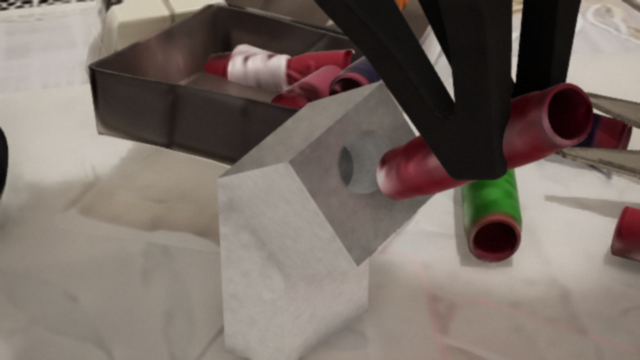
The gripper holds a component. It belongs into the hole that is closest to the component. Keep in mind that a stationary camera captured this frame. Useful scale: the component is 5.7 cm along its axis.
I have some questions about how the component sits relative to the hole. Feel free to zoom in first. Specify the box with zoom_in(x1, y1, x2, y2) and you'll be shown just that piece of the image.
zoom_in(250, 20, 580, 350)
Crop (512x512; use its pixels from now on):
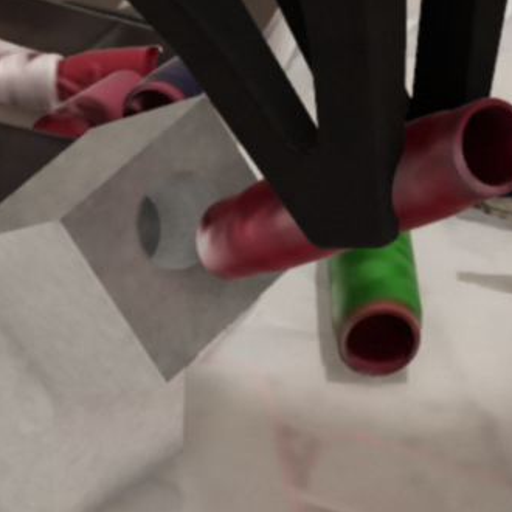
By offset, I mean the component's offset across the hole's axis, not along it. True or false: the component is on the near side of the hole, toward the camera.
False
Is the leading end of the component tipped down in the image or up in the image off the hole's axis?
Down
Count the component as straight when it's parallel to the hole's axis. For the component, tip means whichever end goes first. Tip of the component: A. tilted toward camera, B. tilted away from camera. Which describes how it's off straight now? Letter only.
A
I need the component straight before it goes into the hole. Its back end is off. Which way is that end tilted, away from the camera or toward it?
Away from the camera.
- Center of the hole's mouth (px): (180, 219)
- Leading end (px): (232, 239)
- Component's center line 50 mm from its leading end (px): (457, 158)
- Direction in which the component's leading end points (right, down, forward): [-0.55, 0.21, 0.81]
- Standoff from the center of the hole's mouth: 5.4 mm
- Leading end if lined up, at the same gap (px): (200, 215)
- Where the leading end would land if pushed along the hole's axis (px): (211, 243)
